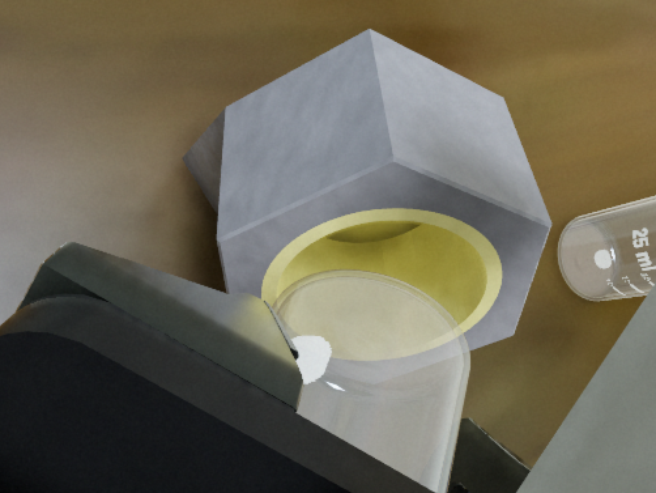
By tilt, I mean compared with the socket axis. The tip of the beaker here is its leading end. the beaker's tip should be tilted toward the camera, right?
yes
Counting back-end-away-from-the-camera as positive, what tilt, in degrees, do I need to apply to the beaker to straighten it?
6 degrees
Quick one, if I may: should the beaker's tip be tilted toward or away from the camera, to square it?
Toward
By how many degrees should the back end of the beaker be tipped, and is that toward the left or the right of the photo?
20°, toward the right.
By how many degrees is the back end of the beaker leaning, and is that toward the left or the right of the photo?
20°, toward the left.
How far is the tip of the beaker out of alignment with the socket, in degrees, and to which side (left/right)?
20 degrees, right
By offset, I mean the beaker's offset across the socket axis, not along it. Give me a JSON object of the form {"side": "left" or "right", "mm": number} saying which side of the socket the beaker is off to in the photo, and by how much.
{"side": "left", "mm": 3.1}
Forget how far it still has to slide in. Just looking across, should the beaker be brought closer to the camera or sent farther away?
closer
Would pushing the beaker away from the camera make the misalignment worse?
Yes
